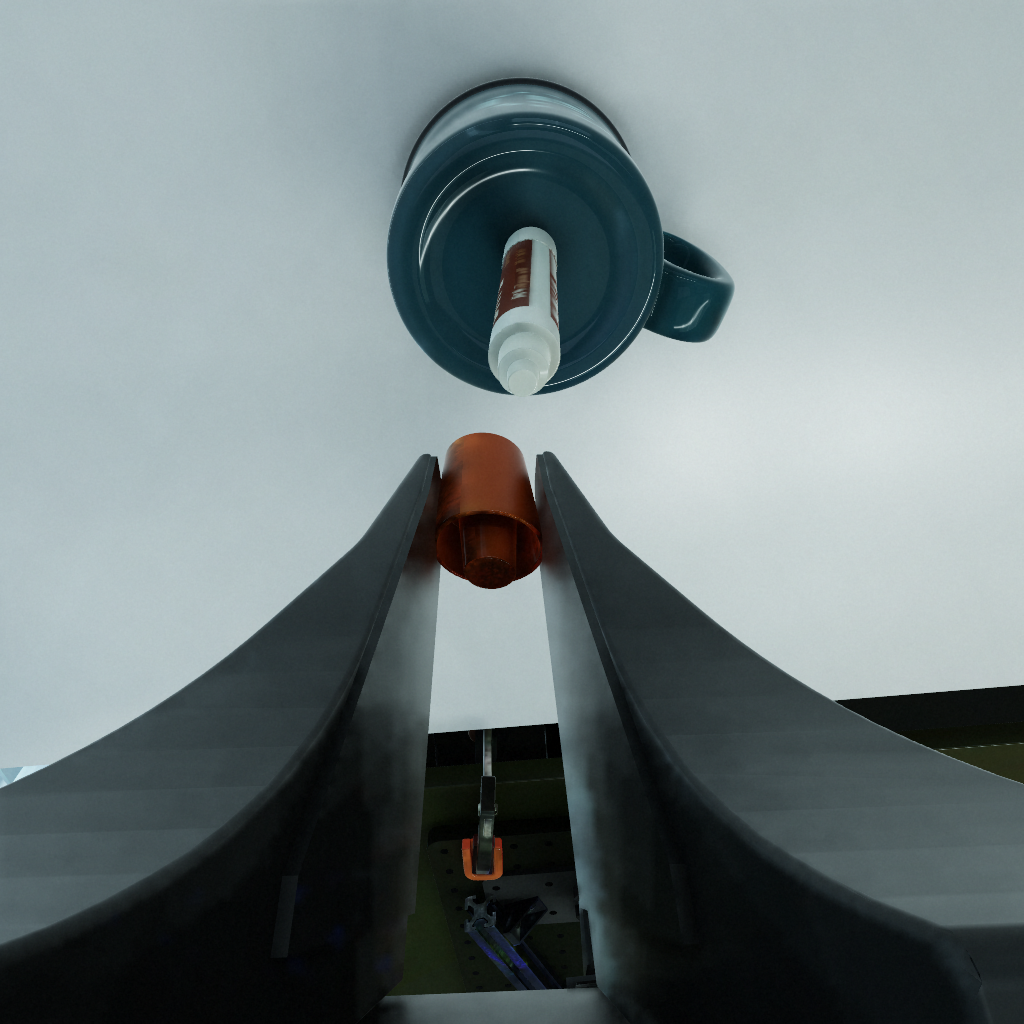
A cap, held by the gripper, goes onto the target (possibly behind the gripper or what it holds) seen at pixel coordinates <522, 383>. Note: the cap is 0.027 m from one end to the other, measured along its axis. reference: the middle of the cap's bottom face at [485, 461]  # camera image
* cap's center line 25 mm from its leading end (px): [481, 567]
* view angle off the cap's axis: 42.9 deg
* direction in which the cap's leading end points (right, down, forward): [0.00, -0.73, 0.69]
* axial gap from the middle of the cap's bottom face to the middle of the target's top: 31 mm
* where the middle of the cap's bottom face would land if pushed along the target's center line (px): [487, 391]
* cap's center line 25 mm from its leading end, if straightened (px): [482, 540]

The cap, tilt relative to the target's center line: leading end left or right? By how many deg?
right, 1.1 deg

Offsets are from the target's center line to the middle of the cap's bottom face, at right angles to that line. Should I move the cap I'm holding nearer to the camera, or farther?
I should move it nearer.

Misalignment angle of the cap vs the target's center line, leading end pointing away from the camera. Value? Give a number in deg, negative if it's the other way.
-13.3

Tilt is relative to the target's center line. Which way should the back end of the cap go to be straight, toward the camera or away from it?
Toward the camera, by 13.3°.

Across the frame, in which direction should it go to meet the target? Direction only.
right

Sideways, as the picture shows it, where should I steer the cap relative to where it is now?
Further right
